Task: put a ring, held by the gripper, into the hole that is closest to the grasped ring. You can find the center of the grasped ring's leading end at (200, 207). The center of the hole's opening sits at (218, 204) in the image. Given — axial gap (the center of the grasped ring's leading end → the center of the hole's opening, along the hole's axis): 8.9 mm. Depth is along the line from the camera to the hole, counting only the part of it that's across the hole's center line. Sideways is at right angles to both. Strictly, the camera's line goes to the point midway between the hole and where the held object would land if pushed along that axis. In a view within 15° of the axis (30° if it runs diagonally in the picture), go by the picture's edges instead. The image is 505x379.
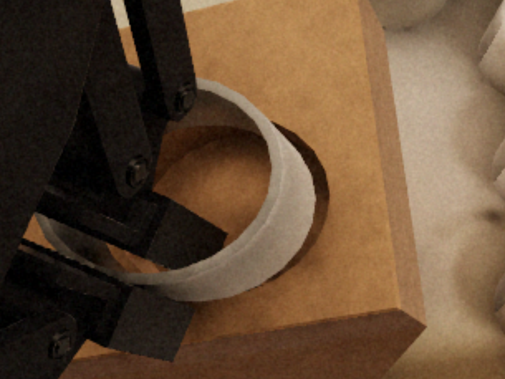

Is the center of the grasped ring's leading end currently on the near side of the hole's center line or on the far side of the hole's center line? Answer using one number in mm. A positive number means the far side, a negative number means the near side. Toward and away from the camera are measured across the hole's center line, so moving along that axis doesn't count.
-1.9
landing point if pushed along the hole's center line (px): (222, 220)
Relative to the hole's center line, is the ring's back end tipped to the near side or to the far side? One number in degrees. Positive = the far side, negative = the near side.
-1.4
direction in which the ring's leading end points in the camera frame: [0.24, 0.16, 0.96]
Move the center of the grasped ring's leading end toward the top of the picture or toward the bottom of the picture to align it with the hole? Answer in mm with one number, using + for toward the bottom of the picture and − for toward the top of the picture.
-1.8
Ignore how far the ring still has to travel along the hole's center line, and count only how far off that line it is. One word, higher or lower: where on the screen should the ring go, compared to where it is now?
higher
